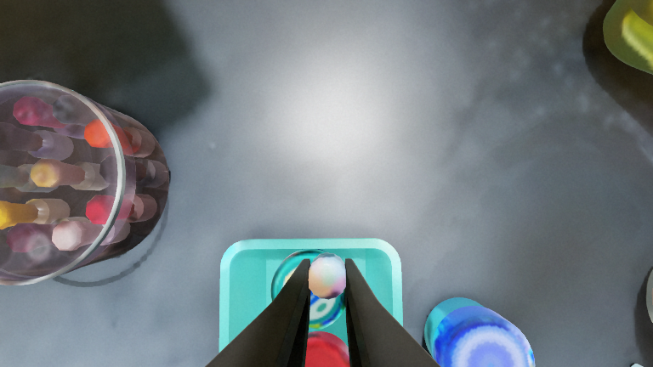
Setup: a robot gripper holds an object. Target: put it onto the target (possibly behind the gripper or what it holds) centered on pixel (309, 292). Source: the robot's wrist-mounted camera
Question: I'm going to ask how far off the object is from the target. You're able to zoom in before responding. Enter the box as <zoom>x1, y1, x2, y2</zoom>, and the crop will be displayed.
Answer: <zoom>200, 127, 440, 367</zoom>
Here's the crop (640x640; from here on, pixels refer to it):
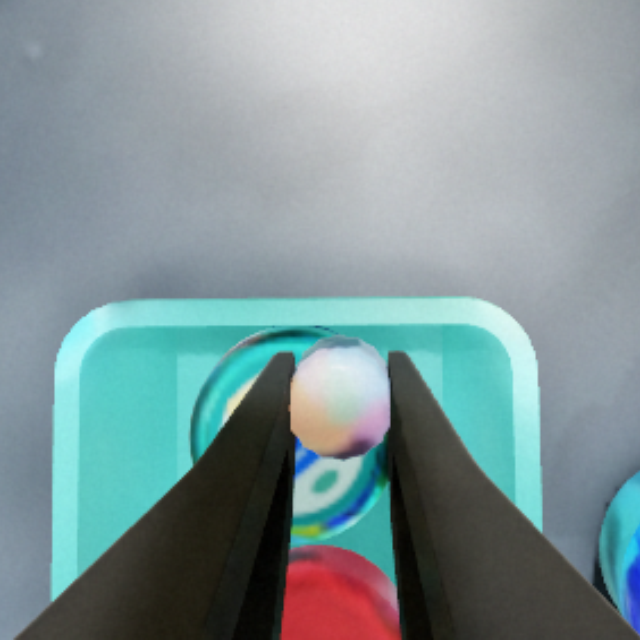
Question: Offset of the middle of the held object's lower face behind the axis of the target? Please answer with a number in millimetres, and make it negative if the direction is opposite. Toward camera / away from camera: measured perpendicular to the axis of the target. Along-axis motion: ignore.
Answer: -10.8
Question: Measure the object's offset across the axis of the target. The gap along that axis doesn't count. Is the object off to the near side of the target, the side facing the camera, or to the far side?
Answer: near
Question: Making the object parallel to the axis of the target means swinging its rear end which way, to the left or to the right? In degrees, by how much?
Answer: 1° right
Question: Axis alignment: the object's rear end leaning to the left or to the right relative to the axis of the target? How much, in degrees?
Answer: 1° left
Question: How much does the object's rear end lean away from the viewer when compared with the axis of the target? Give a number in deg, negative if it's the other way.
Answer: 1
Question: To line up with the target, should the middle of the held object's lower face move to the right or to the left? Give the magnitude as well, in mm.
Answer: 7.0 mm left
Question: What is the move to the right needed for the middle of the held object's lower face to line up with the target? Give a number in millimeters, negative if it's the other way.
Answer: -7.0
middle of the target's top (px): [292, 441]
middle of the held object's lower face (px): [341, 384]
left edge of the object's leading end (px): [292, 376]
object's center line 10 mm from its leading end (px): [339, 404]
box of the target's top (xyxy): [189, 338, 394, 547]
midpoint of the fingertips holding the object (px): [341, 379]
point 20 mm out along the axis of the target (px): [279, 497]
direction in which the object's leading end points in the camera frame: [0.03, 0.04, 1.00]
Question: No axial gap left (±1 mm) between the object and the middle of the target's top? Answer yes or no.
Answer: yes
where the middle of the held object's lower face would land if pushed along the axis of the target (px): [341, 383]
